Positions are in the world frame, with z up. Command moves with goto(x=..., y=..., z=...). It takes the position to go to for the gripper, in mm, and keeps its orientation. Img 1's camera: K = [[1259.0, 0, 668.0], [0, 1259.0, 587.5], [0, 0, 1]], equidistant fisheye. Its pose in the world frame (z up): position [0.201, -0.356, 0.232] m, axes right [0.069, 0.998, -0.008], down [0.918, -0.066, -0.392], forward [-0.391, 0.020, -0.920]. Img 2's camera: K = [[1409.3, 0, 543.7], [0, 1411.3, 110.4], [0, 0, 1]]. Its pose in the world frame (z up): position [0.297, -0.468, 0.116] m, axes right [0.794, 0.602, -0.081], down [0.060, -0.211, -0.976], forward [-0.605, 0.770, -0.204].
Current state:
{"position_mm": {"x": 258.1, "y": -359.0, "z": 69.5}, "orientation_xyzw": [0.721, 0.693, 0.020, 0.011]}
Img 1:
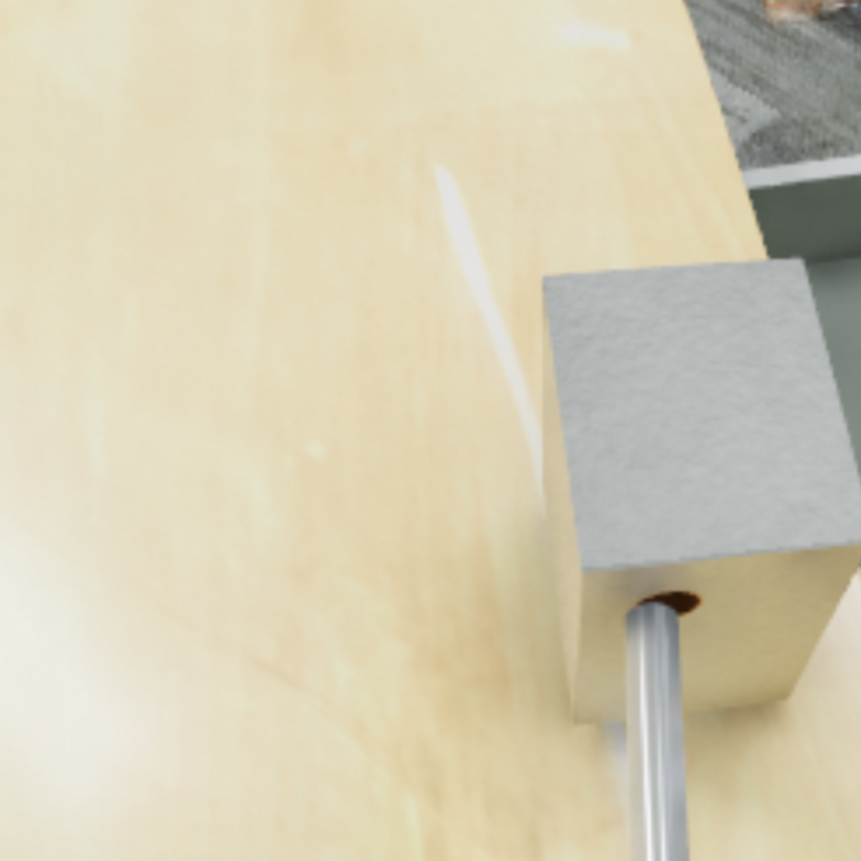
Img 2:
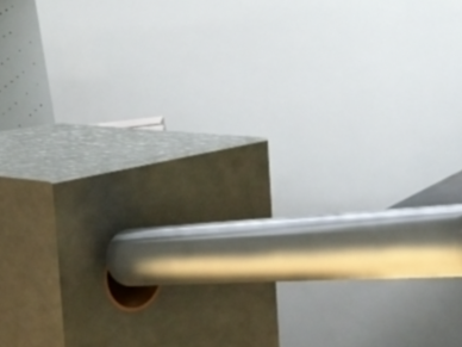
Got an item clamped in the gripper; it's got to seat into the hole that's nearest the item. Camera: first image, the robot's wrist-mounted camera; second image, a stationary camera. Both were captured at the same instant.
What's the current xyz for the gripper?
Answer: {"x": 258.1, "y": -359.0, "z": 69.5}
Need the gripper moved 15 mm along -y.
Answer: goto(x=258.1, y=-374.0, z=69.5)
